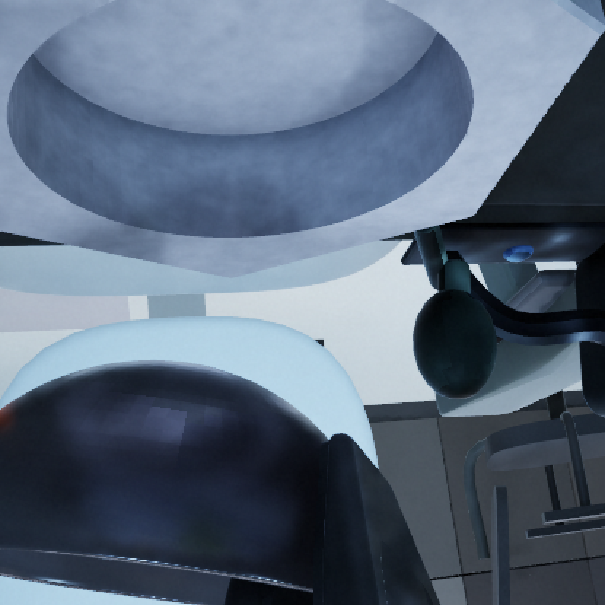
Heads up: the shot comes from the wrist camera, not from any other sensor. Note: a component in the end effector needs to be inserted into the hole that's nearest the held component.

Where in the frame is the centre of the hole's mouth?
(251, 139)
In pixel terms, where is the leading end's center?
(195, 372)
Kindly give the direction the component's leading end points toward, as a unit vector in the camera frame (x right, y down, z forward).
[0.11, -0.93, 0.35]
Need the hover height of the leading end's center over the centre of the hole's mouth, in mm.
19
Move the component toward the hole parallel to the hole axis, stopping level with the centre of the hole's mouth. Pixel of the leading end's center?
(184, 236)
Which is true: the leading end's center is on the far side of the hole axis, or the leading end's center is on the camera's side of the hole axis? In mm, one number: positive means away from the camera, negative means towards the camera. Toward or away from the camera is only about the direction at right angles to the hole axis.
22
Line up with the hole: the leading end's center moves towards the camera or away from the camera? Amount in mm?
22 mm towards
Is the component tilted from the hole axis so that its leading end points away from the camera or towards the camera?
Away
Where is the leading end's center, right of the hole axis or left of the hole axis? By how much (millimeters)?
9 mm left
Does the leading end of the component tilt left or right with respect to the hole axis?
Right
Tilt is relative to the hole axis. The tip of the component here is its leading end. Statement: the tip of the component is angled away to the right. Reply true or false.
true
